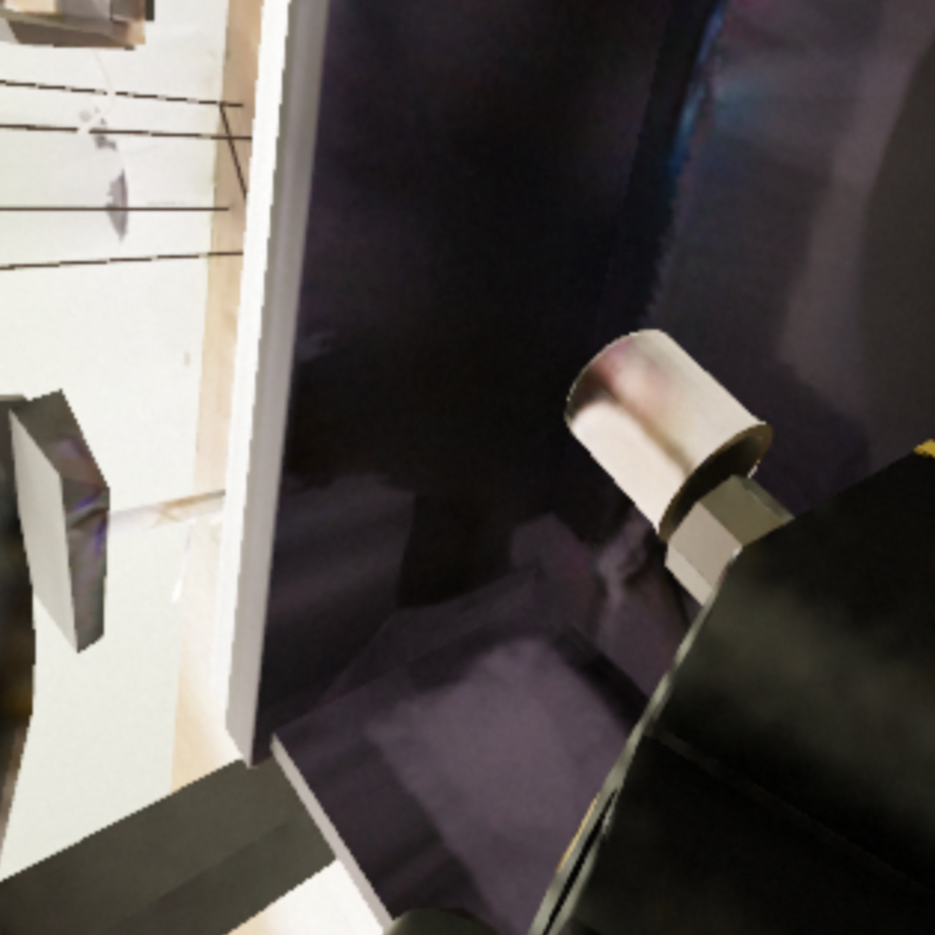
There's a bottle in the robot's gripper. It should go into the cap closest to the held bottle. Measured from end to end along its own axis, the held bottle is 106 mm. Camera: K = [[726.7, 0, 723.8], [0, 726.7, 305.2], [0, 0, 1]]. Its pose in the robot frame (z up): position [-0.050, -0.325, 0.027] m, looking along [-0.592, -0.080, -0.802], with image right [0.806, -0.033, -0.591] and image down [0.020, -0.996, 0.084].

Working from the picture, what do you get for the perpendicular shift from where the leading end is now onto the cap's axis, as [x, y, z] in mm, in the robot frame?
[1.5, 2.1, -4.3]
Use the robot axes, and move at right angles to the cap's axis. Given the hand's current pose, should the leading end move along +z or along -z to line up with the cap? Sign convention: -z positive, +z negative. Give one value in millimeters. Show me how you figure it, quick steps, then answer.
Move right ≈ 4.7 mm, along [0.44, 0.64, -0.63]
Move to the far side ≈ 1.7 mm, along [-0.36, -0.52, -0.78]
z: 4.7 × -0.63 + 1.7 × -0.78 = -4.3 mm
=> 4.3
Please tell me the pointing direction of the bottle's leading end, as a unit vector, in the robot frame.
[-0.86, 0.50, -0.05]
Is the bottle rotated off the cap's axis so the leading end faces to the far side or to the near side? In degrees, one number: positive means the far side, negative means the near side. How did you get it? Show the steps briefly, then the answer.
Leading end at (709, 520)
10 mm back along its center line: (757, 568)
If it were straight, that would be at (757, 571)
The difference has a component of 1.1 px to the near side
At about 1.4 px/mm, that's 1.1 / 1.4 = 0.8 mm
Its rear end leans asin(0.8 / 10) = 5° that way, so its leading end points to the far side
=> 5
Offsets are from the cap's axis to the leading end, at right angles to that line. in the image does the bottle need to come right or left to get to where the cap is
right
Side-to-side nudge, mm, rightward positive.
4.7 mm
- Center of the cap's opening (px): (717, 482)
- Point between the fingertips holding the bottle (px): (884, 641)
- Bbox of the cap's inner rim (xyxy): [670, 435, 762, 529]
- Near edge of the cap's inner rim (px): (704, 467)
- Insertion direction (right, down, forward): [-0.68, -0.59, 0.44]
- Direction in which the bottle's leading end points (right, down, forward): [-0.68, -0.52, 0.51]
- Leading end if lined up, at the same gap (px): (734, 499)
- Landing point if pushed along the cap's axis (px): (693, 503)
